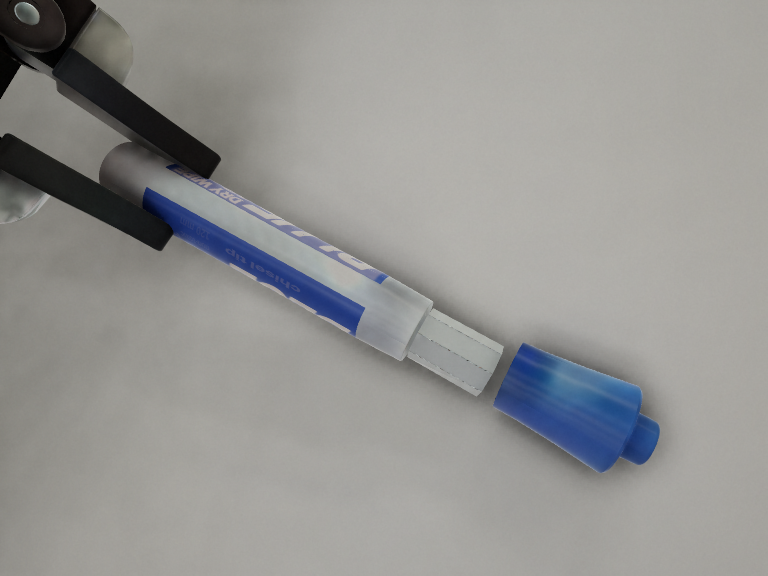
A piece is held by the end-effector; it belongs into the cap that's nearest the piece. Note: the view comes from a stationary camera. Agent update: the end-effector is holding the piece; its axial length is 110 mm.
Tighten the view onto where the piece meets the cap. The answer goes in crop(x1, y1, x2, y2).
crop(370, 250, 590, 470)
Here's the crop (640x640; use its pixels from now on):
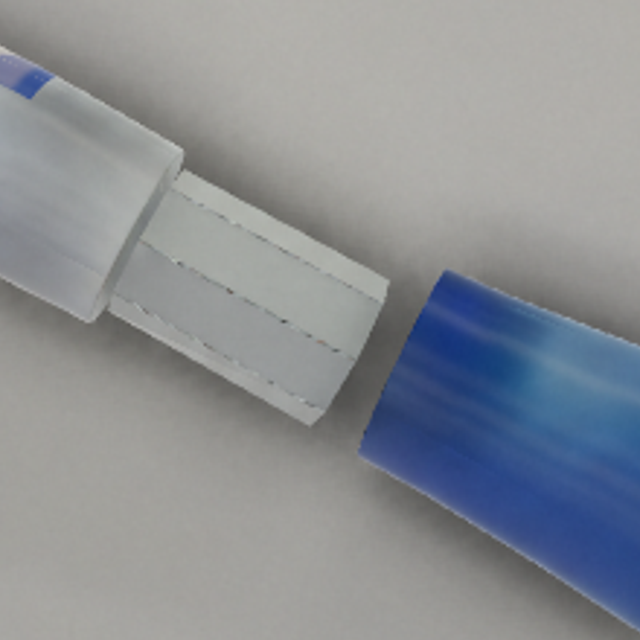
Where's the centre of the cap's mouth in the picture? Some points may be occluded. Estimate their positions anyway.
[402, 361]
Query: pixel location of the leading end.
[349, 353]
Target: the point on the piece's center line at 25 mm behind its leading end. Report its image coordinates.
[71, 199]
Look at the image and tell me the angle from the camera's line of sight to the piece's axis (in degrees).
84.1 deg
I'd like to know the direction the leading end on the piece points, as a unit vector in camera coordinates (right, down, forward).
[0.86, 0.47, -0.20]
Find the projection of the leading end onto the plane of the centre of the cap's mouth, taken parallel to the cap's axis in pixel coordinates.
[396, 376]
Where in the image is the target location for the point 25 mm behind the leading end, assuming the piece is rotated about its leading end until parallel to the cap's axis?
[77, 215]
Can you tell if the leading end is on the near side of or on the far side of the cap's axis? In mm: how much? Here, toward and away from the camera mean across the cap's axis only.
Can't tell exactly from this view: probably between 1.0 mm to the near side and 18.0 mm to the far side. A closer look or another angle would help.
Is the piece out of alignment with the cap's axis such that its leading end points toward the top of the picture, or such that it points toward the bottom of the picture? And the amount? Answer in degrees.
Down, 2.3 deg
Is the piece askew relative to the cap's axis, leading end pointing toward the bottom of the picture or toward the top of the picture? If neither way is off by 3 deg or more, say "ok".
ok
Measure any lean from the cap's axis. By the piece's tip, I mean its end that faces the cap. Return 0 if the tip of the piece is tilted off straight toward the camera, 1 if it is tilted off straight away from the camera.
1
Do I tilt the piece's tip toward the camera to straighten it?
Yes.
